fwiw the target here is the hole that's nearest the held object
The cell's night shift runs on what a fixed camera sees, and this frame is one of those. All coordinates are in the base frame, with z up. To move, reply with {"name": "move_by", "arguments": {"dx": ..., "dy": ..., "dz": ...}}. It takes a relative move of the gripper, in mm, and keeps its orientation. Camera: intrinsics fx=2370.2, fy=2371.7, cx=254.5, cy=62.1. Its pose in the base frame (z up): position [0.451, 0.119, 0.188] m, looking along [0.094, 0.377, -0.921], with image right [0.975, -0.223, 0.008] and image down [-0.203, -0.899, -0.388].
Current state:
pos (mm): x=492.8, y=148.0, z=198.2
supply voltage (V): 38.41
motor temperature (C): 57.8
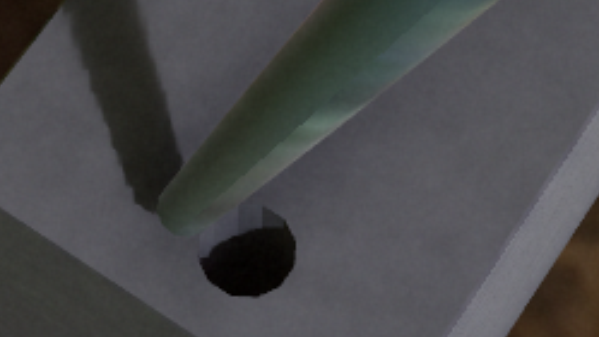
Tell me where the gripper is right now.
x=492.8, y=148.0, z=198.2
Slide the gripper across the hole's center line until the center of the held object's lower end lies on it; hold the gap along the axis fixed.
{"name": "move_by", "arguments": {"dx": 3.5, "dy": -2.3, "dz": 0.0}}
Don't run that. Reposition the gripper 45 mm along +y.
{"name": "move_by", "arguments": {"dx": 0.0, "dy": 45.0, "dz": 0.0}}
